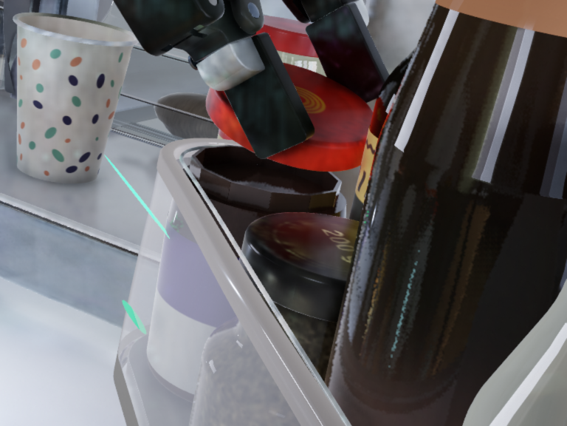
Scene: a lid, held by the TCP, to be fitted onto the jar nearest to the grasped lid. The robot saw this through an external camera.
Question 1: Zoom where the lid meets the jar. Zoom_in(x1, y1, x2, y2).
zoom_in(80, 0, 430, 350)
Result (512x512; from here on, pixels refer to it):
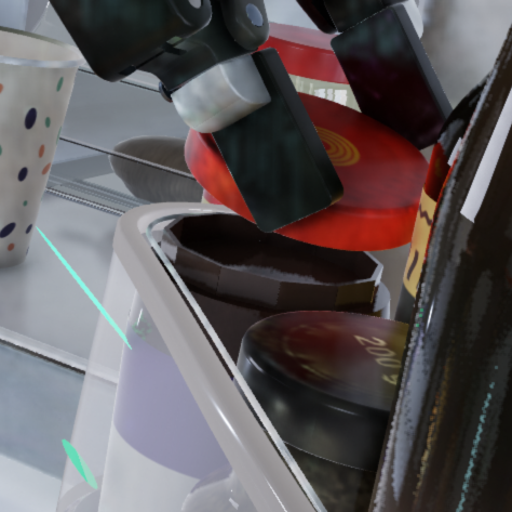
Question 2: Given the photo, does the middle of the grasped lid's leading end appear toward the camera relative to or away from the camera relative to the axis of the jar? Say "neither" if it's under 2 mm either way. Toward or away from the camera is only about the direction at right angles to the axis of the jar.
neither
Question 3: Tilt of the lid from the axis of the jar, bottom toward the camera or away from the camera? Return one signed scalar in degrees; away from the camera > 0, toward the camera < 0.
13
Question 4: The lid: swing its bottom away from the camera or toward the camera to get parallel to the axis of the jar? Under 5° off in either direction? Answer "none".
Toward
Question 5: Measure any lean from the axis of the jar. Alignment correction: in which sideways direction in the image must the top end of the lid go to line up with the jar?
Left
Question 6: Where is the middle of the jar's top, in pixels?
[275, 245]
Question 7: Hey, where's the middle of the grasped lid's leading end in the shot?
[306, 182]
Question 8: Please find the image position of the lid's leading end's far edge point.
[319, 133]
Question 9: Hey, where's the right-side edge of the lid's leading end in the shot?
[426, 220]
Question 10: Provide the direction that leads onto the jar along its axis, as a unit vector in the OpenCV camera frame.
[-0.21, 0.93, 0.31]
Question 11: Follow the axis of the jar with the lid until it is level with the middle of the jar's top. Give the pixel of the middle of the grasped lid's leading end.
[291, 250]
